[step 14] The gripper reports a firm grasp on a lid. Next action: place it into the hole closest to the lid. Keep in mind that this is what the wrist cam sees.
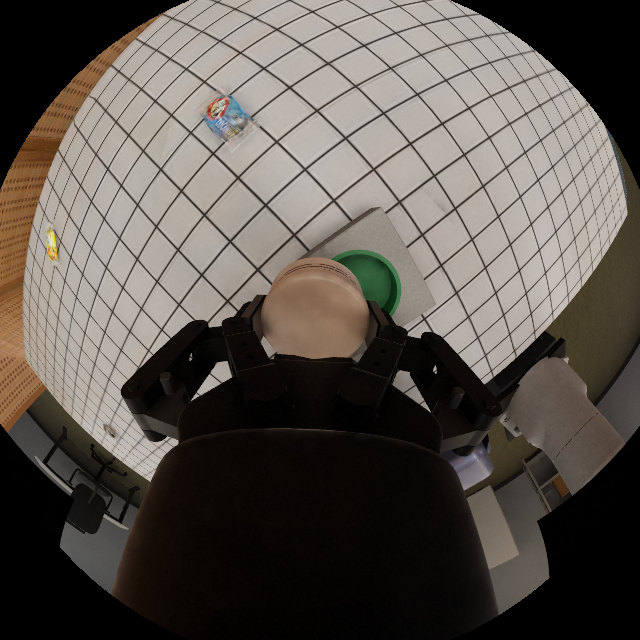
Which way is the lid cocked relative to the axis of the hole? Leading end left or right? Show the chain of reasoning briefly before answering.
Leading end at (315, 302)
30 mm back along its center line: (314, 326)
If it were straight, that would be at (315, 321)
The difference has a component of 2.4 px left
At about 1.73 px/mm, that's 2.4 / 1.73 = 1.4 mm
Its back end leans asin(1.4 / 30) = 3° that way, so its leading end points right
Answer: Right
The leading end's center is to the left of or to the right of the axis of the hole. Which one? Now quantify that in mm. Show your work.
Leading end at (315, 302), hole at (358, 294)
Gap along the axis ≈ 30.2 mm
Pushed straight in, it lands at (316, 289)
Its miss has a component of 40.0 px left
Scale that way ≈ 1.23 px/mm
Offset = 40.0 / 1.23 = 32.5 mm
Answer: 32.5 mm left
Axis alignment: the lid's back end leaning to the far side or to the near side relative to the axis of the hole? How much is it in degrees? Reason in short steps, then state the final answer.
If it were straight, the lid would be seen about 21° from end-on
It's seen about 27° from end-on
Its back end leans 27 - 21 = 6° to the far side, so its leading end points to the near side
Answer: 6 degrees to the far side
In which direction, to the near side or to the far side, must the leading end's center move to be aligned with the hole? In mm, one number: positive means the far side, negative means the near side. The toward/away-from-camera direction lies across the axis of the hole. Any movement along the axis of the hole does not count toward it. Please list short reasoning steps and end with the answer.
Leading end at (315, 302), hole at (358, 294)
Gap along the axis ≈ 30.2 mm
Pushed straight in, it lands at (316, 289)
Its miss has a component of 15.7 px to the near side
Scale that way ≈ 1.17 px/mm
Offset = 15.7 / 1.17 = 13.4 mm
Answer: 13.4
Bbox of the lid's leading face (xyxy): [269, 256, 362, 340]
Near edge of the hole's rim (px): (349, 255)
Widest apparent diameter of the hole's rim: 80 px
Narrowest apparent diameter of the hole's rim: 75 px
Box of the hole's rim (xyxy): [318, 254, 397, 330]
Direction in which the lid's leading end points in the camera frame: [0.01, -0.52, 0.85]
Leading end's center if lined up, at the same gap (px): (365, 308)
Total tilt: 6 degrees
